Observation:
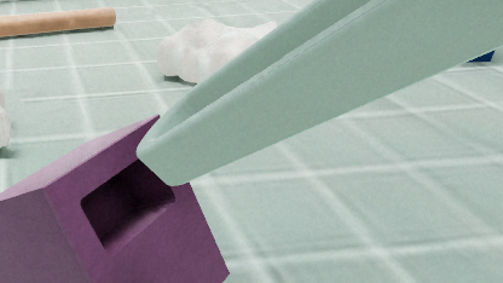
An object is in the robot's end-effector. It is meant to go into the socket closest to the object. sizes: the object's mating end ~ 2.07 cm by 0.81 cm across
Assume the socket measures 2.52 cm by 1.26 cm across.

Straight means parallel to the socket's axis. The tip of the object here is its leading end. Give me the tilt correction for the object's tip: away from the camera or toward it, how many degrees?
Toward the camera, 11°
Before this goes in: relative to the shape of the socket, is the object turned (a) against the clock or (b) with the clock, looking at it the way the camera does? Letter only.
a
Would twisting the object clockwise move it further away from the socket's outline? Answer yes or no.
No
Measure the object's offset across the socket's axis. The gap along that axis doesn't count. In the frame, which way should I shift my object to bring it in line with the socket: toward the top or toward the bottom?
bottom
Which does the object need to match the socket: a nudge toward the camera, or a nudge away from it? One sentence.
It needs a nudge away from the camera.
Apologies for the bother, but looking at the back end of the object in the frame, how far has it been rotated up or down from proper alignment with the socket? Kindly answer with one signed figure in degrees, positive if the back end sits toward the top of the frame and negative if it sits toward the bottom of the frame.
+8°
